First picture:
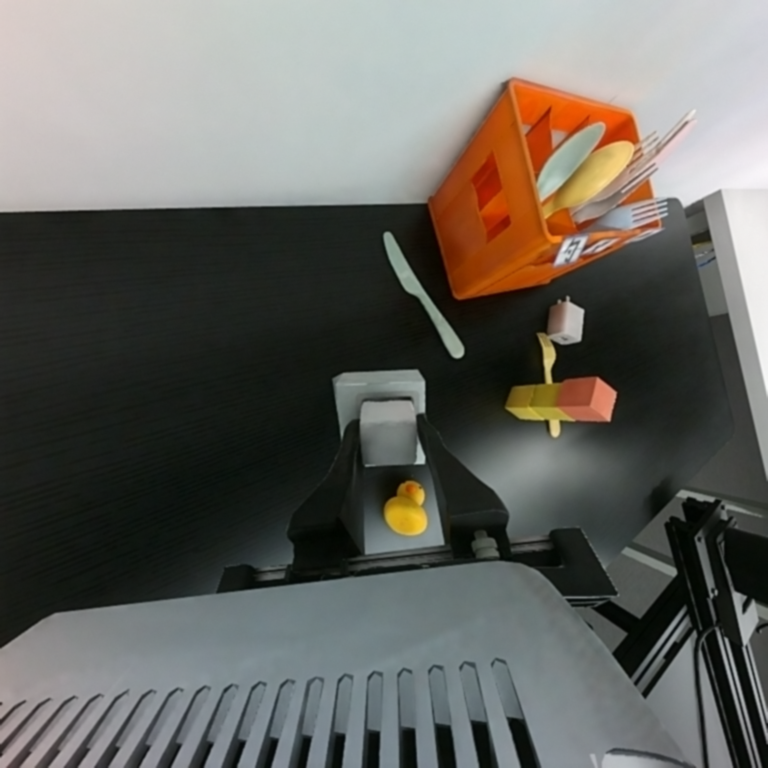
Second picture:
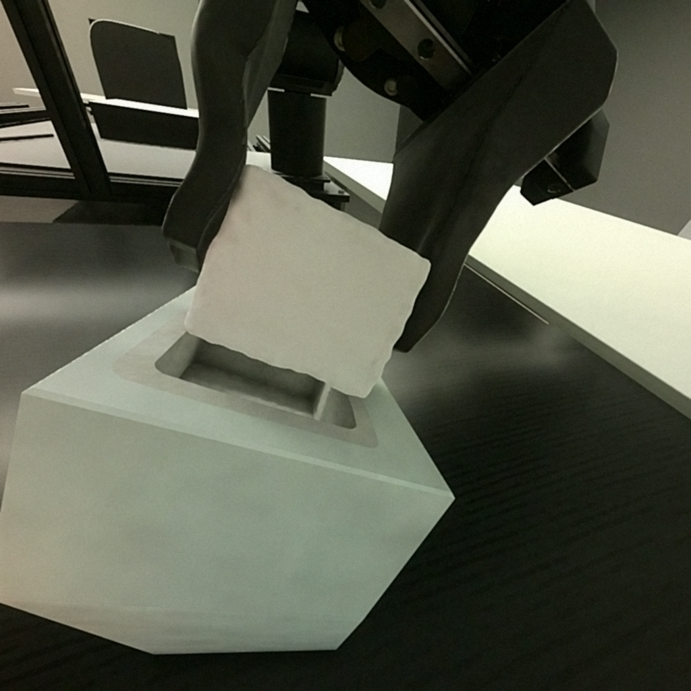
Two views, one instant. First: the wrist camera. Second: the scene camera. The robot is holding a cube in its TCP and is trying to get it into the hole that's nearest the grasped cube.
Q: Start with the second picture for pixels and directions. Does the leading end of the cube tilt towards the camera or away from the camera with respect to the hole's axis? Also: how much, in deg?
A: Towards, 5°
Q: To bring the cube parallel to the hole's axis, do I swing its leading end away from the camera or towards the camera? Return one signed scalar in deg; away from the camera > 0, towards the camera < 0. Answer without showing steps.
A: +5
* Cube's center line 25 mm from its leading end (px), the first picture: (387, 442)
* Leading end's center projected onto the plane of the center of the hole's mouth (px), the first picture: (386, 418)
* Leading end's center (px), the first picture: (387, 421)
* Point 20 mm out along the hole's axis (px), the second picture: (309, 279)
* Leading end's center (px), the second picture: (284, 346)
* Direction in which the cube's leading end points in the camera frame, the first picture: [-0.01, -0.35, 0.94]
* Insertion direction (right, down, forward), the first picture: [-0.01, -0.28, 0.96]
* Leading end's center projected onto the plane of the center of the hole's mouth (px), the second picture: (276, 365)
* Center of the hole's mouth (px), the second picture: (273, 360)
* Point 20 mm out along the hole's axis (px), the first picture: (388, 434)
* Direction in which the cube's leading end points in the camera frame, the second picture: [-0.43, 0.88, 0.19]
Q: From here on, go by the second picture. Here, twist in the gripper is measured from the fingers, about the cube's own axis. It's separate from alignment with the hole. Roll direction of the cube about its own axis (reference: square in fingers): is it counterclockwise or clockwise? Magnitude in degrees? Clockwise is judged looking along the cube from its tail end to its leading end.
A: Clockwise, 7°
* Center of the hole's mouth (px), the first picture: (388, 420)
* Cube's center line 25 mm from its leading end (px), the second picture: (333, 236)
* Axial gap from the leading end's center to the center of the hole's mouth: 5 mm
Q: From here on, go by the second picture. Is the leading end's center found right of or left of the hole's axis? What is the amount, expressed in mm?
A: Right, 1 mm
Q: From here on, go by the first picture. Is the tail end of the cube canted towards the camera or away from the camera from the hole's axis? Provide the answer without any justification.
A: Away
